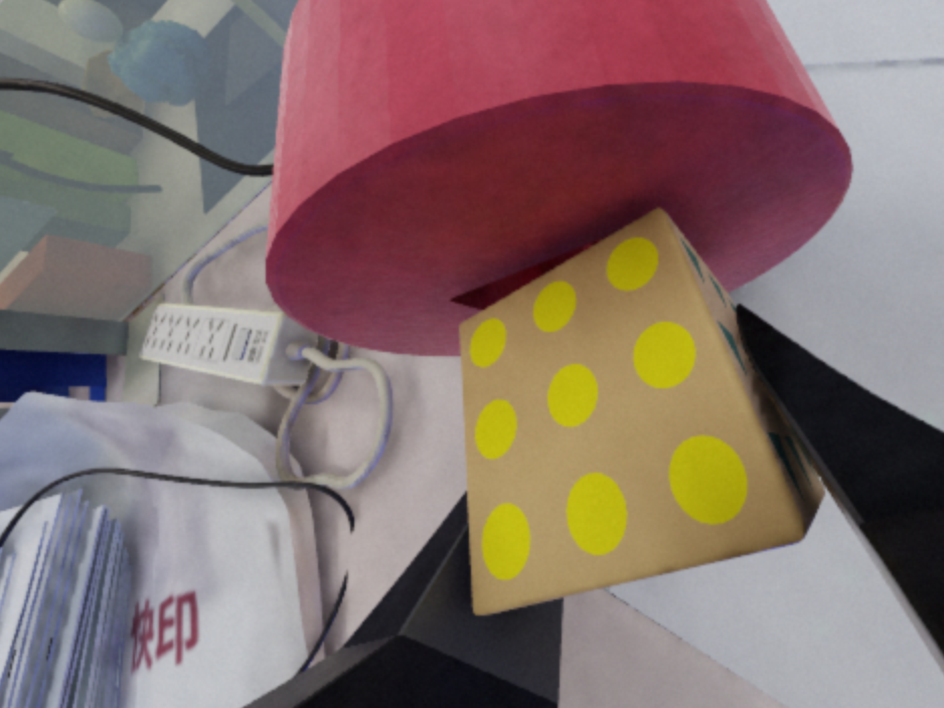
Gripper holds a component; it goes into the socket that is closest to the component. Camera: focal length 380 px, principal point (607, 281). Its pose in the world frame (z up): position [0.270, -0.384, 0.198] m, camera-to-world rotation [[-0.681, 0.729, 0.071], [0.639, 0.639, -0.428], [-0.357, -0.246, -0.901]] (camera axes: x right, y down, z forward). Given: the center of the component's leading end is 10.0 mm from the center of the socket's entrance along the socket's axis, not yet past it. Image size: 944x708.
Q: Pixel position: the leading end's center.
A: (610, 307)

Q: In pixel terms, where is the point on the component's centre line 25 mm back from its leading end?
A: (635, 392)

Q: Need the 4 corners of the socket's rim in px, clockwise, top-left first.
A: (446, 300), (652, 218), (692, 282), (553, 329)

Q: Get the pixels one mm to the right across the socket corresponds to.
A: 3.2

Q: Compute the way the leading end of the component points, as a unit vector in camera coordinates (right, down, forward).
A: [-0.24, -0.82, 0.52]

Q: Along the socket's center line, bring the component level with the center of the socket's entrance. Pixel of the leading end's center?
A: (602, 275)

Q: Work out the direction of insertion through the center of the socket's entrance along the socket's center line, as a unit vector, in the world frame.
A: [-0.48, -0.87, 0.00]

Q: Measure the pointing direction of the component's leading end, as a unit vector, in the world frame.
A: [-0.39, -0.90, -0.18]

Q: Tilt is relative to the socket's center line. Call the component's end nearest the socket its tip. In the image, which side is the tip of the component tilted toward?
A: Left

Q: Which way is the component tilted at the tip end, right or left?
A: Left

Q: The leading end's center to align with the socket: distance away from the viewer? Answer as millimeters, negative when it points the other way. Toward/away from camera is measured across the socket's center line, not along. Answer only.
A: 9.9

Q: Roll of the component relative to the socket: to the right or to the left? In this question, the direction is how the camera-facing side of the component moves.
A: Left

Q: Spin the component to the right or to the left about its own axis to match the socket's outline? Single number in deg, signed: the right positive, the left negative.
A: 7

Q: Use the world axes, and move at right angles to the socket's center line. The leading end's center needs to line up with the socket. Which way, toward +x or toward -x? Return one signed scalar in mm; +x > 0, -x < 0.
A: 7.0

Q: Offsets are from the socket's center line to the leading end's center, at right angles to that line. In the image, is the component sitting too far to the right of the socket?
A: Yes

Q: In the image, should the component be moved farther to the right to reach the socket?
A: No

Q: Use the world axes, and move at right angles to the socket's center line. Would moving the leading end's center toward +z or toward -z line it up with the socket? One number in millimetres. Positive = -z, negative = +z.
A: 7.7

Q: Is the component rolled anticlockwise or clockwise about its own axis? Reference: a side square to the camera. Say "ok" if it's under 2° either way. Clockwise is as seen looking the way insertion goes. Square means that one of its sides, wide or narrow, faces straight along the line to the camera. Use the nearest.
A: Anticlockwise

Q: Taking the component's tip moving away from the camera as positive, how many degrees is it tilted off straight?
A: 11°

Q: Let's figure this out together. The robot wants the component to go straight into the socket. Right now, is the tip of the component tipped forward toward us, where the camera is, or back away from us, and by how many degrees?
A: Back away from us, 11 degrees.

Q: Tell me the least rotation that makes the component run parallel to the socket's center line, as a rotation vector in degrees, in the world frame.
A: [-9, 5, -5]

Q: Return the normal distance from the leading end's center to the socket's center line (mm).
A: 11.2 mm
